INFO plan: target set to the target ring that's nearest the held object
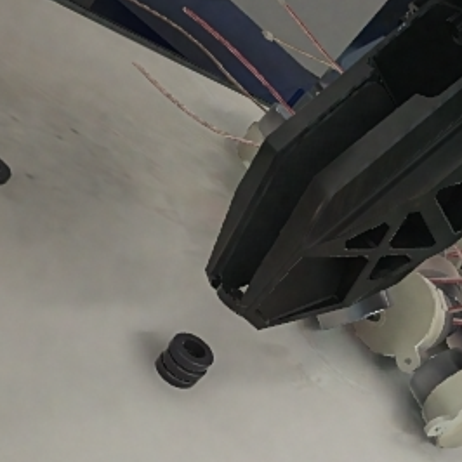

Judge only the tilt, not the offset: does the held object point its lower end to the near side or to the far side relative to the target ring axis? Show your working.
If it were straight, the held object would be seen about 62° from end-on
It's seen about 74° from end-on
Its back end leans 74 - 62 = 12° to the far side, so its lower end points to the near side
Final answer: near side
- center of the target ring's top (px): (194, 348)
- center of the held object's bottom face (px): (235, 305)
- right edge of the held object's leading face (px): (253, 320)
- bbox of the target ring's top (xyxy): [174, 331, 214, 365]
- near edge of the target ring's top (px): (185, 358)
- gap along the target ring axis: 14.0 mm
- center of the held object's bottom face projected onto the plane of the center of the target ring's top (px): (194, 349)
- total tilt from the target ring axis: 12°
